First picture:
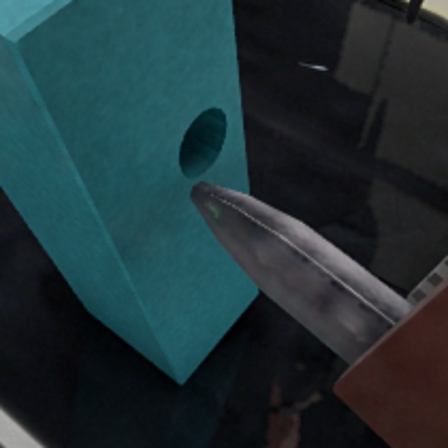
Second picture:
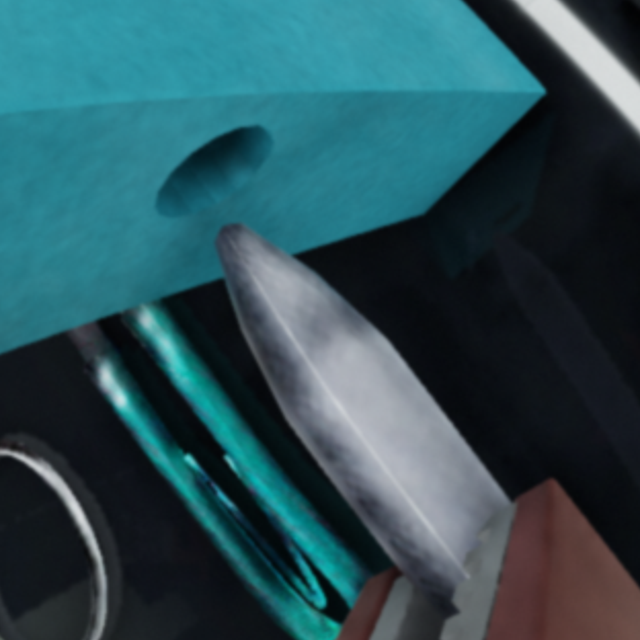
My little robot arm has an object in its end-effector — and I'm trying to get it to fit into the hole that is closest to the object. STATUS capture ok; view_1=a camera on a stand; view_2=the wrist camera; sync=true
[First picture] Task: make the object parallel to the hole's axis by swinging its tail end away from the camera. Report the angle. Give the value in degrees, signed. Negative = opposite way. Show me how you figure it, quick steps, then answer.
Leading end at (192, 186)
20 mm back along its center line: (300, 274)
If it were straight, that would be at (309, 259)
The difference has a component of 1.9 px farther from the camera
At about 2.04 px/mm, that's 1.9 / 2.04 = 0.9 mm
Its tail end leans asin(0.9 / 20) = 3° that way, so its leading end points closer to the camera
=> -3
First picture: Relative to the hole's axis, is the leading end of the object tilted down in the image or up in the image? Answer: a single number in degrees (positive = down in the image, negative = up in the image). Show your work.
Leading end at (192, 186)
20 mm back along its center line: (300, 274)
If it were straight, that would be at (309, 259)
The difference has a component of 18.5 px down in the image
At about 7.73 px/mm, that's 18.5 / 7.73 = 2.4 mm
Its tail end leans asin(2.4 / 20) = 7° that way, so its leading end points up in the image
=> -7
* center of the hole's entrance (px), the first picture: (203, 143)
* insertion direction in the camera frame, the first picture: [-0.78, -0.49, 0.37]
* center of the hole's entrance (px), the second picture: (216, 172)
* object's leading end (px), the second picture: (221, 224)
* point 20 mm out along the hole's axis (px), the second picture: (373, 376)
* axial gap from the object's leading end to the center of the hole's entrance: 1.7 mm
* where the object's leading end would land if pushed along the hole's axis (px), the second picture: (210, 209)
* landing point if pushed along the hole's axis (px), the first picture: (183, 180)
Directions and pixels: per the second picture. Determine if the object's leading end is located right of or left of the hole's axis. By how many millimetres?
left, 2.2 mm
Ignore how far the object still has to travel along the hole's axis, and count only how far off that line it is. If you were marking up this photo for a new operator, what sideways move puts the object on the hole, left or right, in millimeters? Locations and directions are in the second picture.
Right, 2.2 mm
